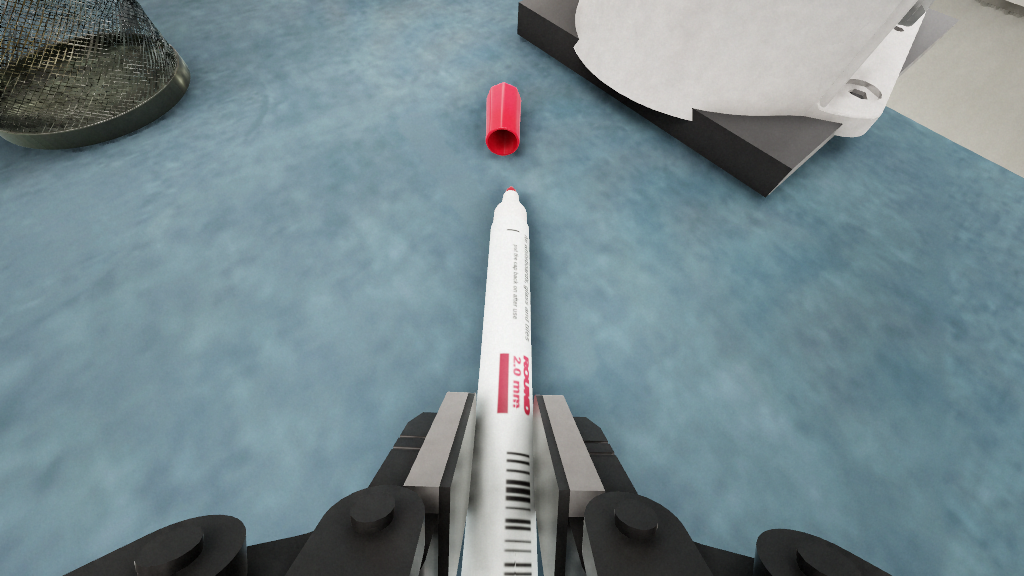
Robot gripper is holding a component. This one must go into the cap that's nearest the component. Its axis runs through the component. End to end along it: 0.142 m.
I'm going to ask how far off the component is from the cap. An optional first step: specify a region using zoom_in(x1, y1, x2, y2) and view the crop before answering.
zoom_in(430, 60, 630, 260)
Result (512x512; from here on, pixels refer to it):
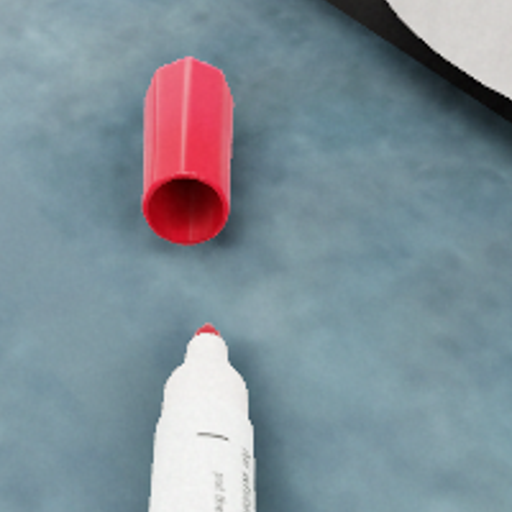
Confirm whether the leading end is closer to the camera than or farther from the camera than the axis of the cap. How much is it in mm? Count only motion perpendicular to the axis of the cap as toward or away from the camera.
farther, 3 mm
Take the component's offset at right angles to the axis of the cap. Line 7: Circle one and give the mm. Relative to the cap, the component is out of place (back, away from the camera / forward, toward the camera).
Back, away from the camera, 3 mm
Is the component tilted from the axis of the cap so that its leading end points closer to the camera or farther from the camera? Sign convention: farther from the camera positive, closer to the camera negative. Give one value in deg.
9
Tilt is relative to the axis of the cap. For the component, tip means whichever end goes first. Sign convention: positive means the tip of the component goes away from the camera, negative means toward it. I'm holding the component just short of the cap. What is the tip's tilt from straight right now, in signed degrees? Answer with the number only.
9
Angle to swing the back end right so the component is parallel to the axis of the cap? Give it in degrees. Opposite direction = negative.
1
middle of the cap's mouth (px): (185,210)
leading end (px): (207,327)
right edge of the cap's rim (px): (223,211)
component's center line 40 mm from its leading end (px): (202,502)
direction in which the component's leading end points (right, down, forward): [0.02, -0.79, 0.62]
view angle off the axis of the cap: 39 degrees
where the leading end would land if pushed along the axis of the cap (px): (209,227)
